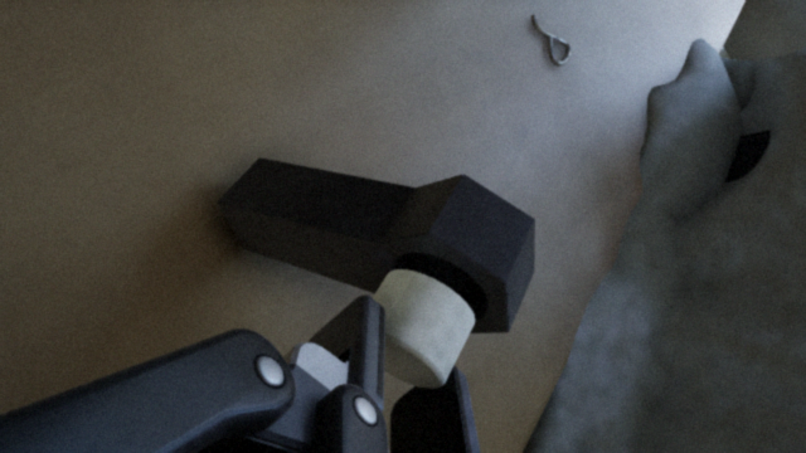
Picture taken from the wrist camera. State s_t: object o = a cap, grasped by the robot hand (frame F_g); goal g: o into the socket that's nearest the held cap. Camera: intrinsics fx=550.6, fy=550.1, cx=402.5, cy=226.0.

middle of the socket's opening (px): [438, 289]
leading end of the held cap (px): [429, 301]
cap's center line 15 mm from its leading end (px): [402, 349]
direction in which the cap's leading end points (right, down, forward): [0.47, -0.73, 0.49]
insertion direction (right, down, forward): [0.45, -0.69, 0.57]
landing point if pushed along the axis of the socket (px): [444, 273]
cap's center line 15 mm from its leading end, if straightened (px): [403, 347]
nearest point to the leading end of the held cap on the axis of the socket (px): [424, 315]
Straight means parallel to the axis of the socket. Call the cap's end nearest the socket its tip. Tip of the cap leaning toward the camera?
Yes
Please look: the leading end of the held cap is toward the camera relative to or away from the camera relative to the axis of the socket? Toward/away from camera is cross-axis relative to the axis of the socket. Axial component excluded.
toward
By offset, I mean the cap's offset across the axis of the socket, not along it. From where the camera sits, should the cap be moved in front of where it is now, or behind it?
behind
